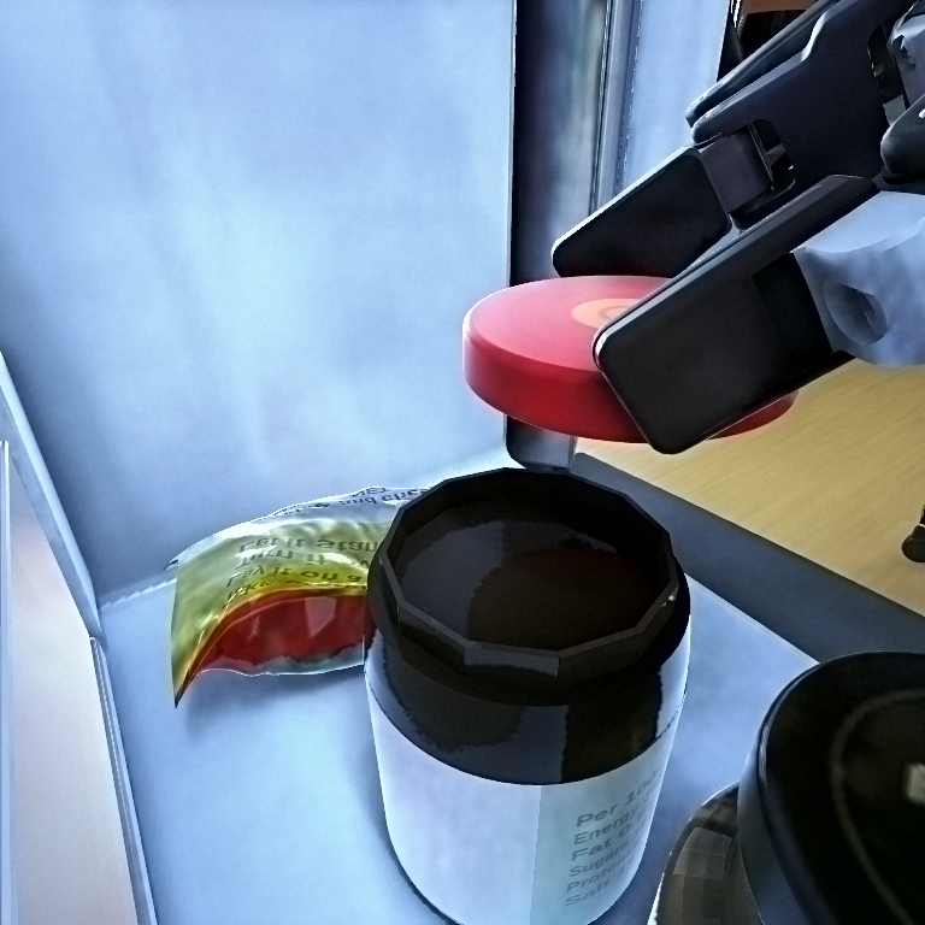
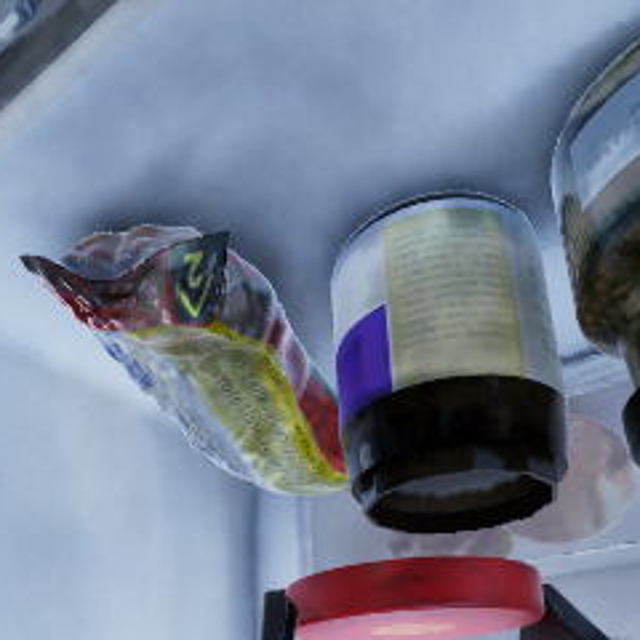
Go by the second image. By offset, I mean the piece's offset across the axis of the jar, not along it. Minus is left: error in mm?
-16 mm
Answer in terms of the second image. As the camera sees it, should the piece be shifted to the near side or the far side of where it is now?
the far side
